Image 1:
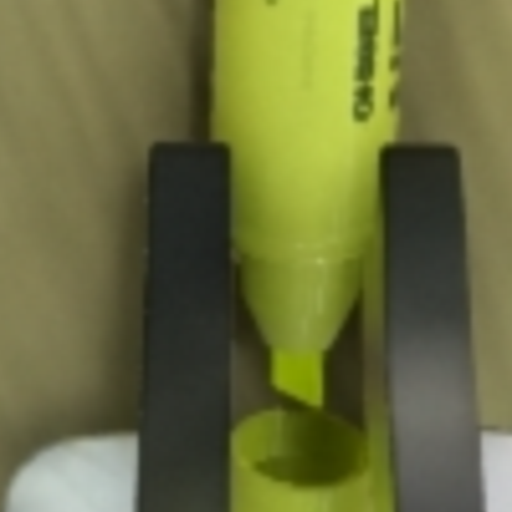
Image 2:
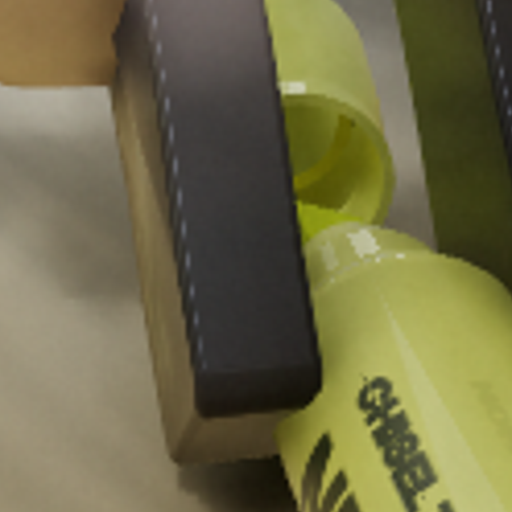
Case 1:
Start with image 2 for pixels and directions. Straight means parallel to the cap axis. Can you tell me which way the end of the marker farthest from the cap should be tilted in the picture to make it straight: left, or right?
Left
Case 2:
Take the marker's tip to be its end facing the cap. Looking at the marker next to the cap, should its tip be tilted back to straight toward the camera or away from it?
Its tip should be tilted back away from the camera.
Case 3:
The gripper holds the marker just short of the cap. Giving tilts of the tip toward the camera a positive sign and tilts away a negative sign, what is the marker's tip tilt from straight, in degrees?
+2°
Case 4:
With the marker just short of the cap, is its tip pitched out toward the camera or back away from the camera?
Out toward the camera
